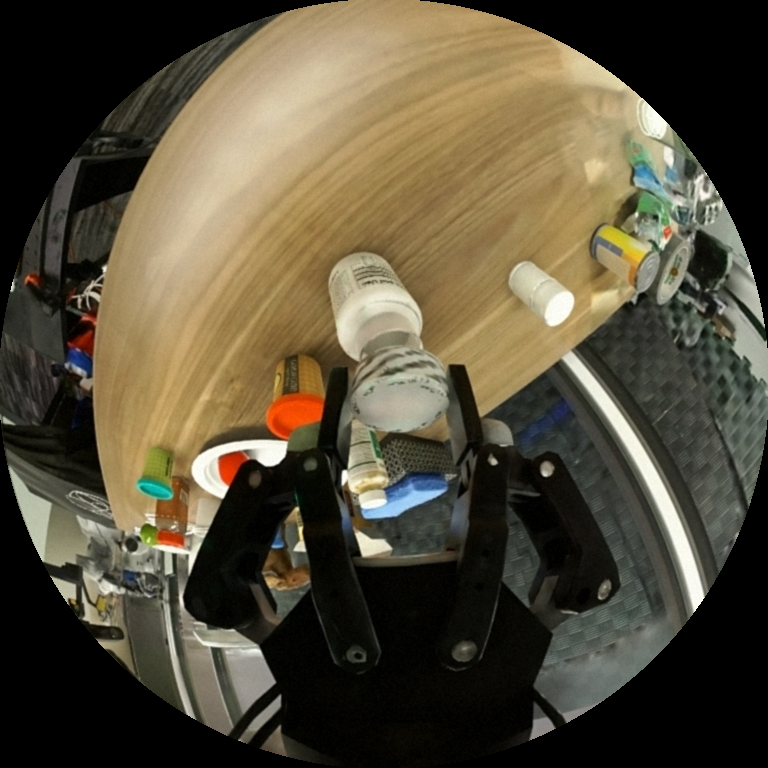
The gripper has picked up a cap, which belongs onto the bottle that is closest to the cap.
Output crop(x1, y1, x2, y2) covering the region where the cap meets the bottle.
crop(310, 290, 460, 440)
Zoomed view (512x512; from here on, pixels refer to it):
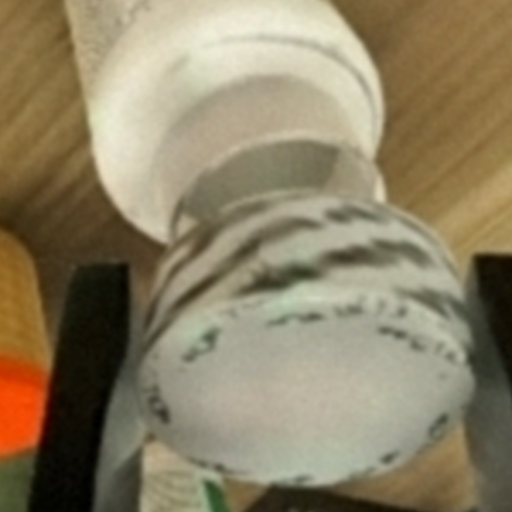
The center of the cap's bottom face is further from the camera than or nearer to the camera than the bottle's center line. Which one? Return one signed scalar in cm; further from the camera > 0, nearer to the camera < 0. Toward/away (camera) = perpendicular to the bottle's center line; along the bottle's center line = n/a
-0.05
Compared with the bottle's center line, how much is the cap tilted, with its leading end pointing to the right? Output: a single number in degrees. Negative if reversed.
+14
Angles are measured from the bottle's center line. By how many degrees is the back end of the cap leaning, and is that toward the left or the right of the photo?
14°, toward the left.
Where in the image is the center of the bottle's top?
x=279, y=224
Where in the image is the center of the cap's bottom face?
x=305, y=295
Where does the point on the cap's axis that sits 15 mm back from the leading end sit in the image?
x=309, y=392
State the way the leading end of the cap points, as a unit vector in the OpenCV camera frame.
[0.01, -0.76, 0.65]
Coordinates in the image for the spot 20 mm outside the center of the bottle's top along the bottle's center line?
x=321, y=330
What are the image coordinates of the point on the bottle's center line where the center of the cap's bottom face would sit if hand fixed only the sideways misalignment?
x=308, y=297
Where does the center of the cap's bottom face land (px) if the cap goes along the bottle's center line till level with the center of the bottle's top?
x=276, y=222
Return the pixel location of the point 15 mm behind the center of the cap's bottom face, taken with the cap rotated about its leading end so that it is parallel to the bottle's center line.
x=342, y=387
